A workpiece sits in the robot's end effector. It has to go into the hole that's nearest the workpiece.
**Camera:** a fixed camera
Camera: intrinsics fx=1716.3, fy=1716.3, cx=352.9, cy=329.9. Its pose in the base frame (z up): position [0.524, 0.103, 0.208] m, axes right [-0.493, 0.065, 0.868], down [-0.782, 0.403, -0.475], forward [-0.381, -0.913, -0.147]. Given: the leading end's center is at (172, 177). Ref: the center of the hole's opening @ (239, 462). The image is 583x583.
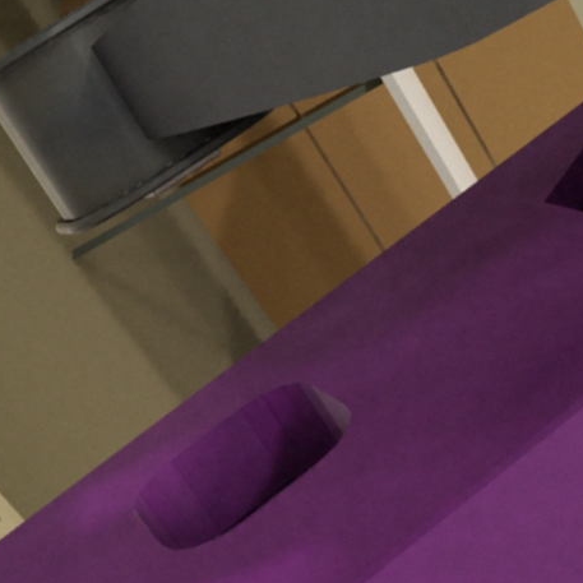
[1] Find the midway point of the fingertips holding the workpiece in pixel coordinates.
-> (101, 103)

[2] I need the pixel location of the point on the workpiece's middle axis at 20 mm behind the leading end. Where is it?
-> (74, 24)

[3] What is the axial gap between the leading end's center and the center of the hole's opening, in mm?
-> 35.6 mm

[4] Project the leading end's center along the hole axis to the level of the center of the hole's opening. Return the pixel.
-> (329, 418)

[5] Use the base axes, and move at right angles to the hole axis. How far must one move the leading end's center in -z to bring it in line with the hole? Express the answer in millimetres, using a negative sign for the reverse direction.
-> 12.6

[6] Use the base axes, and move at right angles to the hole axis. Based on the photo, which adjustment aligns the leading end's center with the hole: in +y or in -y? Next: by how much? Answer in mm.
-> -y, 1.4 mm

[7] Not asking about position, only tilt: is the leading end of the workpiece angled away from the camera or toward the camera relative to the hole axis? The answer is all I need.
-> Toward

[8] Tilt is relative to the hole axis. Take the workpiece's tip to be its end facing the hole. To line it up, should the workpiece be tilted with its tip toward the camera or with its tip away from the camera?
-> Tilt it 10° with its tip away from the camera.

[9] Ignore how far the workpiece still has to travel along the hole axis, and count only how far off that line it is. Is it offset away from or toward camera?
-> Toward

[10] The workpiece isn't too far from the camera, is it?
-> No, it isn't.

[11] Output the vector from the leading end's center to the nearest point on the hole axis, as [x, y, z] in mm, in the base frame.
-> [0.0, -1.4, -12.6]

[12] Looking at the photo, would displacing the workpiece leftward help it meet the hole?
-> Yes

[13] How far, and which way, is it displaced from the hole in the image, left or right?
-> 12.0 mm right
